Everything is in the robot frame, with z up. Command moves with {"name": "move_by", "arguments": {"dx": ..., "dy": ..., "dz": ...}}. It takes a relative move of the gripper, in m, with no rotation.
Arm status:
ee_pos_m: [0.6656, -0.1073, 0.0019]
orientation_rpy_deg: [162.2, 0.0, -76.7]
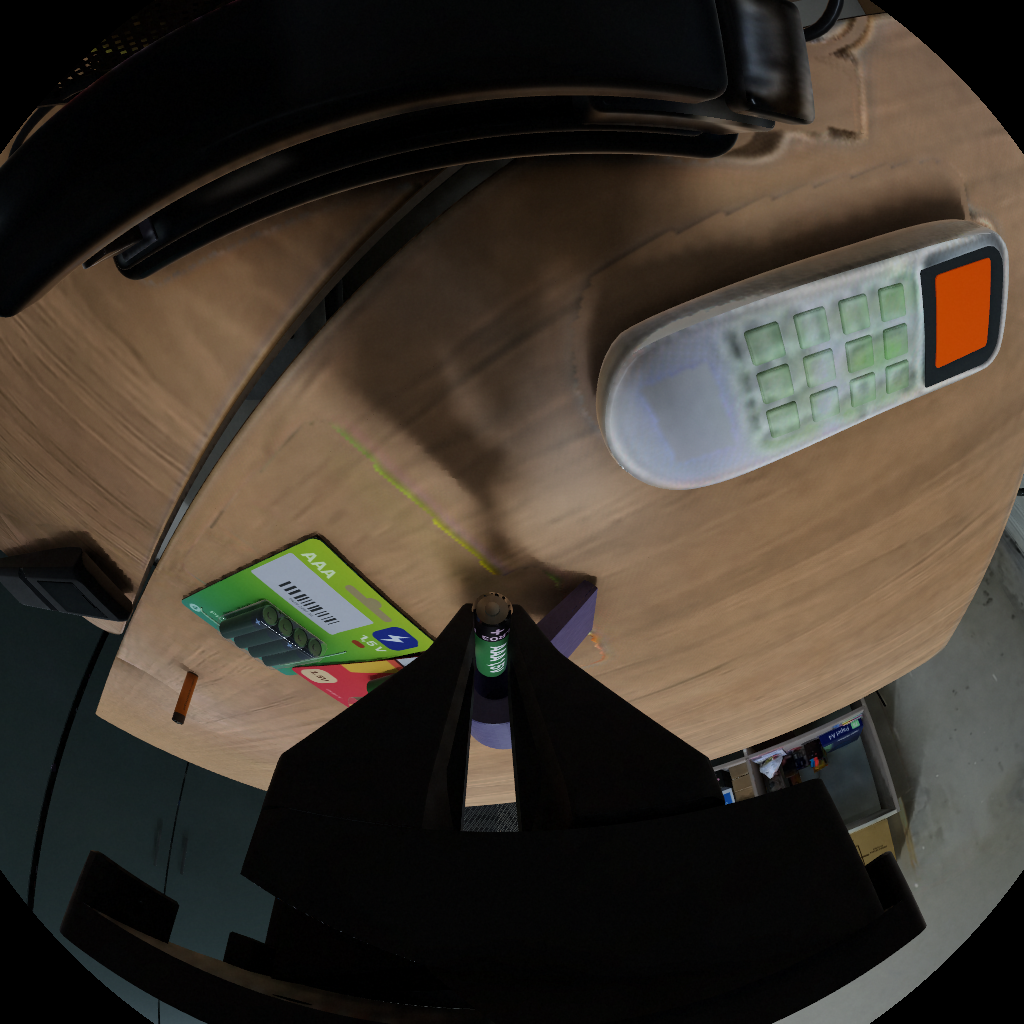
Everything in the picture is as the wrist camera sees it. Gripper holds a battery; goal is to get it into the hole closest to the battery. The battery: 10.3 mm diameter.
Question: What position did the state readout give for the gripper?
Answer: [0.6656, -0.1073, 0.0019]
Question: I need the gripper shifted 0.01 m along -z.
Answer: {"name": "move_by", "arguments": {"dx": 0.0000, "dy": 0.0000, "dz": -0.0100}}
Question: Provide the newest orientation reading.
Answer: [162.2, 0.0, -76.7]
